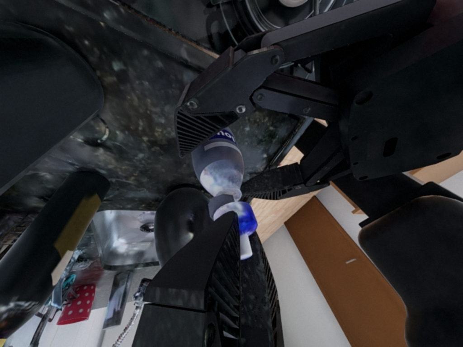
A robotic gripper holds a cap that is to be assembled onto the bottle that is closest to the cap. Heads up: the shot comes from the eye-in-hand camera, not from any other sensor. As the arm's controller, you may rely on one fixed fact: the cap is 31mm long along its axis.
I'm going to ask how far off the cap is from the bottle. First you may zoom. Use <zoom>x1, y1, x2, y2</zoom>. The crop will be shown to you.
<zoom>170, 150, 290, 270</zoom>
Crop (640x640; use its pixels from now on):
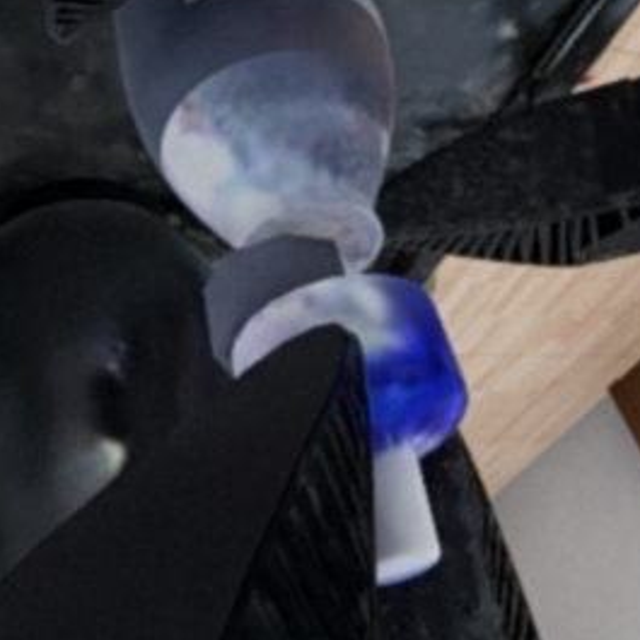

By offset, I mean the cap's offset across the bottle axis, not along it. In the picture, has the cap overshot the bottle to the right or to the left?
It has overshot to the right.

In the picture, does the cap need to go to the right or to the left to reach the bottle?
It needs to go to the left.

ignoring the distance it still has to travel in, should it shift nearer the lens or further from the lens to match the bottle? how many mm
further from the lens, 7.4 mm

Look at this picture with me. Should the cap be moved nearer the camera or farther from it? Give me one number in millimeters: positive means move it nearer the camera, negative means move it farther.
-7.4 mm

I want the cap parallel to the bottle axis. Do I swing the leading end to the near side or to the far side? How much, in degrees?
0°

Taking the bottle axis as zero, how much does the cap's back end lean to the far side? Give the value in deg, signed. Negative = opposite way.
0
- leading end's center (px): (335, 336)
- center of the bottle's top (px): (294, 341)
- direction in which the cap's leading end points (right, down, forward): [-0.23, -0.66, 0.71]
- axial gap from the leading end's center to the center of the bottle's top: 5.3 mm
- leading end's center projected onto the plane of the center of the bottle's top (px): (326, 305)
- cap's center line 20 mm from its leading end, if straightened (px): (374, 474)
